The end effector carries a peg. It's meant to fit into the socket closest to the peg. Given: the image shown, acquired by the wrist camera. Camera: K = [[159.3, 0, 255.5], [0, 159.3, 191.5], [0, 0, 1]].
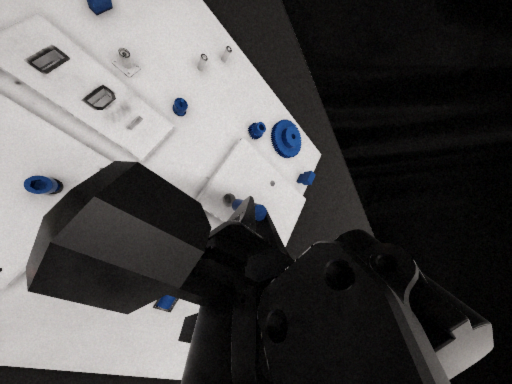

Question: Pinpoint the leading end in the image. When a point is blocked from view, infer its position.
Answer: (237,205)
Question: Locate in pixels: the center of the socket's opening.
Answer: (229,200)
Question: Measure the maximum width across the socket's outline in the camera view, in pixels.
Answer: 14
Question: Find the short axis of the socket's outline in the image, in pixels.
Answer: 13
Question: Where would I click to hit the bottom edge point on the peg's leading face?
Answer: (237,211)
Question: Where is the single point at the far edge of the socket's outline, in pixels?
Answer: (235,200)
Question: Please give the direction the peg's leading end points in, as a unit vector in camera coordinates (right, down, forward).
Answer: [-0.51, -0.07, 0.86]
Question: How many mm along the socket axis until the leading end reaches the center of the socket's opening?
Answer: Can't tell exactly from this far: roughly 0 to 19 mm. A closer look would settle it.
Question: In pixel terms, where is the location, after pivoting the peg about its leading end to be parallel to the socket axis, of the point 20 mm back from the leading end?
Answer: (246,206)
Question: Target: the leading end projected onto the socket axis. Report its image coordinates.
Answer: (234,200)
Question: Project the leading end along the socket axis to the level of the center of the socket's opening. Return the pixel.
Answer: (233,204)
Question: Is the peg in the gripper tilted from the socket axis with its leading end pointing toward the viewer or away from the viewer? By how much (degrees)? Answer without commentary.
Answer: 2 deg away
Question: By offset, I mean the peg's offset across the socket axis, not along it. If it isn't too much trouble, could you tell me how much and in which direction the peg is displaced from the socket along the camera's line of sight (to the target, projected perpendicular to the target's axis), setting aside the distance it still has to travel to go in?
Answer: 5.4 mm away from the camera
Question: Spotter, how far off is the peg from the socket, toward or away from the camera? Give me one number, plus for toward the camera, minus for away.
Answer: -5.4 mm
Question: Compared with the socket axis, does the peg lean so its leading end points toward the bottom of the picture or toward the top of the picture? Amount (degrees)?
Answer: 6 deg up
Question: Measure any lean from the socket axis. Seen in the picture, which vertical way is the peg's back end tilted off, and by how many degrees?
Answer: Down, 6°
